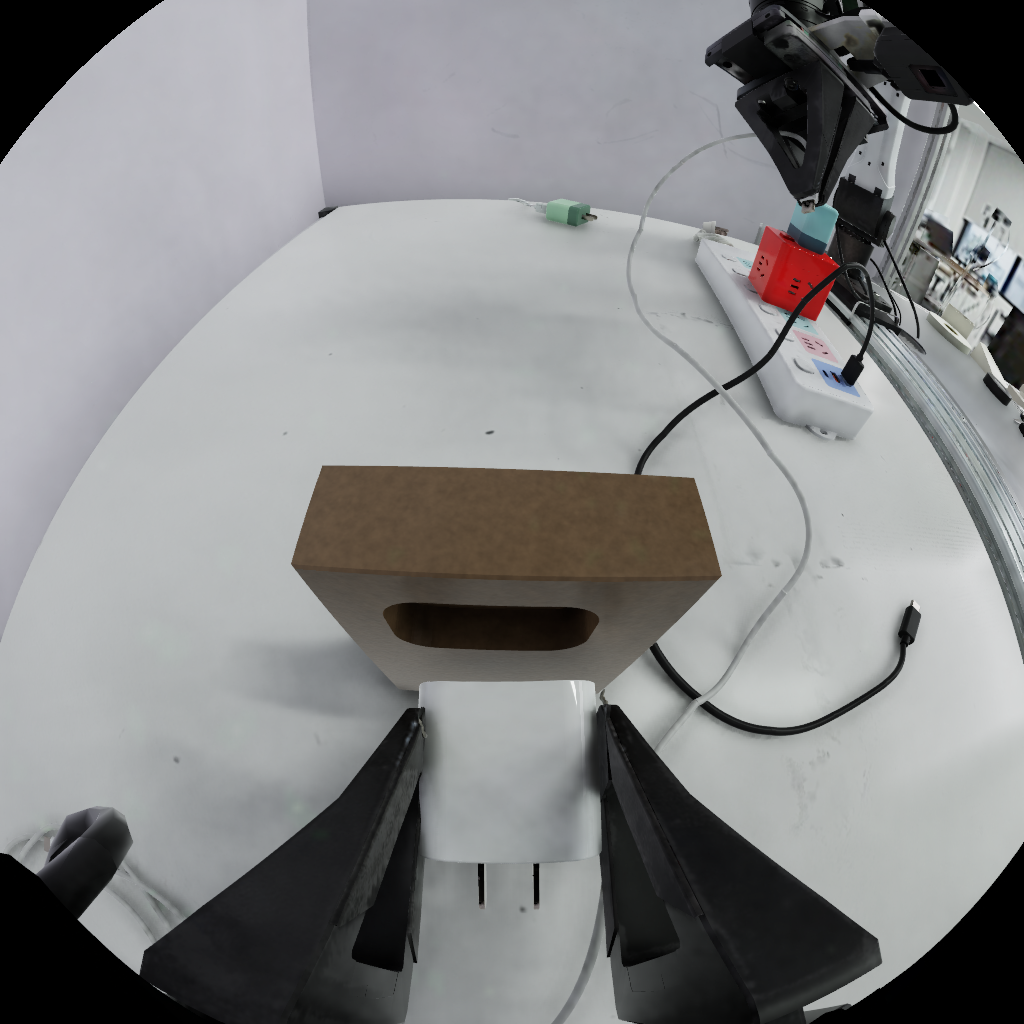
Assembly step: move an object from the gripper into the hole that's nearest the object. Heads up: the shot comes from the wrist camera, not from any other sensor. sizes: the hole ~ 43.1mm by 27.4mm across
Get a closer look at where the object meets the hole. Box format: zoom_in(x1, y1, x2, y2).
zoom_in(290, 574, 740, 1024)
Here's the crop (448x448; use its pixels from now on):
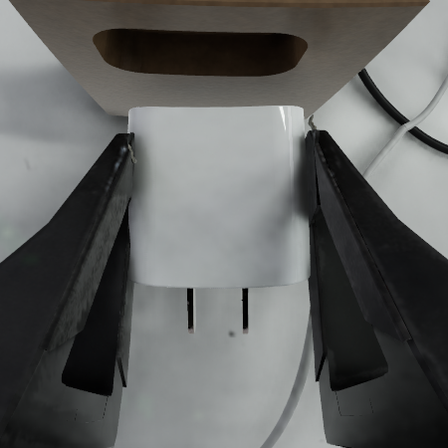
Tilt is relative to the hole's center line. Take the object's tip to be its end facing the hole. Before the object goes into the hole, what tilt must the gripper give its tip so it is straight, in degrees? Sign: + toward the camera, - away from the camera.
-3°
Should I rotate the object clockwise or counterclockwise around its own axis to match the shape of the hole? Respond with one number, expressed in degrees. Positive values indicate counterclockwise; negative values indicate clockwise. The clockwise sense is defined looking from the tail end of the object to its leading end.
-4
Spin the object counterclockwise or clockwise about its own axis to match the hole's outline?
Clockwise
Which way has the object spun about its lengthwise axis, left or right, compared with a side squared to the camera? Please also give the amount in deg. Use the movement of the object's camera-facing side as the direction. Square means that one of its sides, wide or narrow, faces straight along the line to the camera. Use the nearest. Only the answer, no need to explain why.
2° left
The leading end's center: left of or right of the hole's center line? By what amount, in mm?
4.0 mm right
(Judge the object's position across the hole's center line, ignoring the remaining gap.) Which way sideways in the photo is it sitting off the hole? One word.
right
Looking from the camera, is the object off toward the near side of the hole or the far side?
Far side
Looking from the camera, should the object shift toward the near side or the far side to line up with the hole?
Near side
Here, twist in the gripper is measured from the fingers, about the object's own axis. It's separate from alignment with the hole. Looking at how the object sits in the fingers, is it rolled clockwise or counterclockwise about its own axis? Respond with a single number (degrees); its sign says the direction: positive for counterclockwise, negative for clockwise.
2
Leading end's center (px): (216, 115)
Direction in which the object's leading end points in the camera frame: [-0.01, -0.85, 0.53]
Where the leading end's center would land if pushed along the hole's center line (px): (216, 87)
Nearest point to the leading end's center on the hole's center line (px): (198, 91)
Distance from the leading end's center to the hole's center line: 24.2 mm
